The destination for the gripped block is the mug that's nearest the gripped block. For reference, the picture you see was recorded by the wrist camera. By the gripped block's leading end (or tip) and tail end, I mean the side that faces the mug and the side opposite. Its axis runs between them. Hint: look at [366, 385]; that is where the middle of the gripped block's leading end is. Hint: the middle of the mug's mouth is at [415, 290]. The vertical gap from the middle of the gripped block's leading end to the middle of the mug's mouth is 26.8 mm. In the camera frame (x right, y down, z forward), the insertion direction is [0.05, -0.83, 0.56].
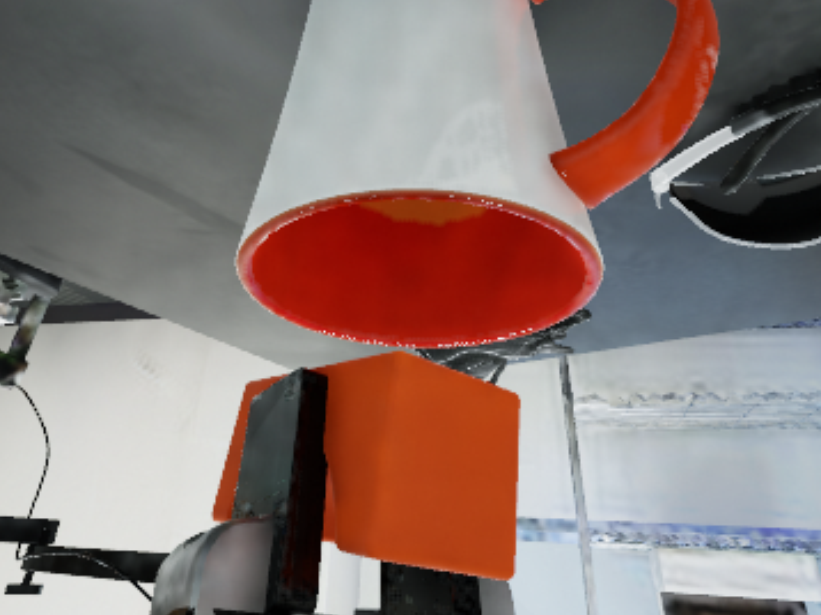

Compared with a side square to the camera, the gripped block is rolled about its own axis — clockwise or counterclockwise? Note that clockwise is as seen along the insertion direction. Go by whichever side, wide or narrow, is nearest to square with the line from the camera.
clockwise
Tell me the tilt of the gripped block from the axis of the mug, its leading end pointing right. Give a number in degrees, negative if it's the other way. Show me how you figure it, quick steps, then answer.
Leading end at [366, 385]
20 mm back along its center line: [349, 489]
If it were straight, that would be at [360, 490]
The difference has a component of 11.4 px left
At about 5.11 px/mm, that's 11.4 / 5.11 = 2.2 mm
Its tail end leans asin(2.2 / 20) = 6° that way, so its leading end points right
=> 6
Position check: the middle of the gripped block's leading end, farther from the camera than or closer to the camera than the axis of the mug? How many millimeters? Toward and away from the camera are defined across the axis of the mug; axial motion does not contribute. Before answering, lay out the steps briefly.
Leading end at [366, 385], mug at [415, 290]
Gap along the axis ≈ 26.8 mm
Pushed straight in, it lands at [372, 271]
Its miss has a component of 17.5 px closer to the camera
Scale that way ≈ 1.73 px/mm
Offset = 17.5 / 1.73 = 10.1 mm
=> closer, 10.1 mm
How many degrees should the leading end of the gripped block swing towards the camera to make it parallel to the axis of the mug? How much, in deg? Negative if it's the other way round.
-3
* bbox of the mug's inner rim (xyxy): [249, 202, 589, 345]
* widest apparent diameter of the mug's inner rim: 340 px
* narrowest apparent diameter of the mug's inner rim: 143 px
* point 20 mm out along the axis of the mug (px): [414, 370]
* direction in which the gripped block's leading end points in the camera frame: [0.16, -0.85, 0.51]
